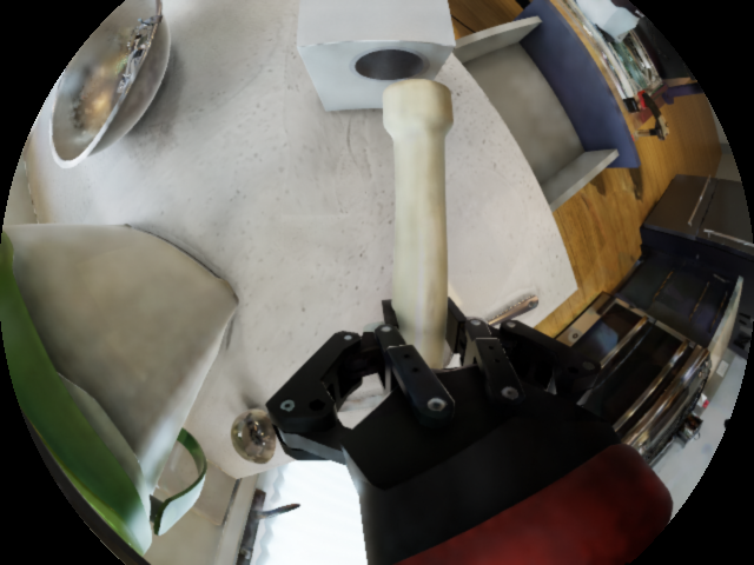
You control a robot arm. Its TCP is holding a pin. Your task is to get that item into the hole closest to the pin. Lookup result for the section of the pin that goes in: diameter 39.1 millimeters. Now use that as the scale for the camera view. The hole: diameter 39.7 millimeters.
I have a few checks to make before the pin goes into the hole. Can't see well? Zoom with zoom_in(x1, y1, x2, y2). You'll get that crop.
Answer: zoom_in(210, 10, 550, 350)
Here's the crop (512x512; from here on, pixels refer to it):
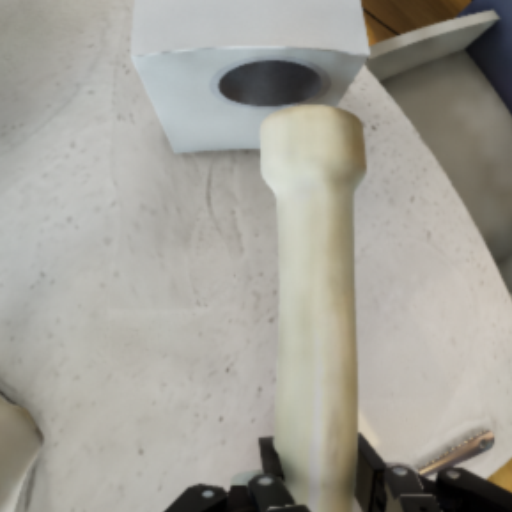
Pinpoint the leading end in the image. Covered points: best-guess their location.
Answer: (311, 123)
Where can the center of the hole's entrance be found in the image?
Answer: (270, 85)
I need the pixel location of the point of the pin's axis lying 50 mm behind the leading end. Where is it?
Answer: (316, 246)
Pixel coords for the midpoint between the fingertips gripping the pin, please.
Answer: (309, 455)
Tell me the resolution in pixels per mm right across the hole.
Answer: 2.6
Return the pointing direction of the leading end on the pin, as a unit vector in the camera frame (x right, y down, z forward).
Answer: [-0.03, -0.95, -0.30]
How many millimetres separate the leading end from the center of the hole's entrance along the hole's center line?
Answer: 17.6 mm
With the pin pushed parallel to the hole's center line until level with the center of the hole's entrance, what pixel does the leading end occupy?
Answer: (308, 85)
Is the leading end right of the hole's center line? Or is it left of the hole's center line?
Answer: Right
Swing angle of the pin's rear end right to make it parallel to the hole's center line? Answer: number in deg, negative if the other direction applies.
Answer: 1
